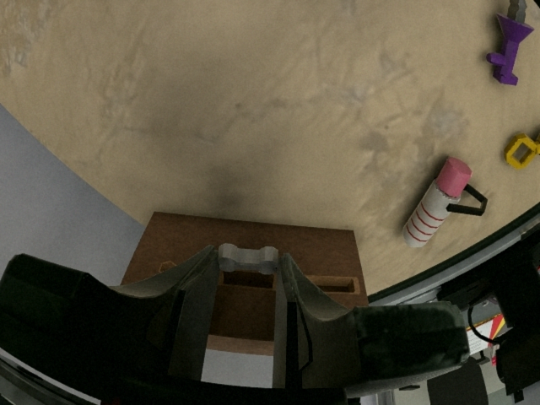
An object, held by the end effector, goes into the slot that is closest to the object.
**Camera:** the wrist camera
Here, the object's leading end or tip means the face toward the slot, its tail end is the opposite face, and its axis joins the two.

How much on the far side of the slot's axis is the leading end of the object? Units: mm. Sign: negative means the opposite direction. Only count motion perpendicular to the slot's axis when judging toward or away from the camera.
-0.4

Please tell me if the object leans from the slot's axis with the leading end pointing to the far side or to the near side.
Far side

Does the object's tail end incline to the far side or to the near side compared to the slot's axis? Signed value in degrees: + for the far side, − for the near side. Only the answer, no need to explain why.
-10

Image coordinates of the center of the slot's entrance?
(247, 279)

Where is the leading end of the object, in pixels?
(247, 265)

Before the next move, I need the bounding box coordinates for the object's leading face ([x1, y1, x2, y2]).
[221, 256, 273, 275]

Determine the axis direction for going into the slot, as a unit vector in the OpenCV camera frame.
[-0.08, 0.75, 0.66]

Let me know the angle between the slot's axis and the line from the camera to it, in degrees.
32°

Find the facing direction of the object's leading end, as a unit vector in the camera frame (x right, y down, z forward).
[-0.08, 0.62, 0.78]

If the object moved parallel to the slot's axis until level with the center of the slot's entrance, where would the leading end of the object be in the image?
(247, 279)

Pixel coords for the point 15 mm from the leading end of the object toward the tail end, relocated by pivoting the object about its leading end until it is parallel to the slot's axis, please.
(248, 250)
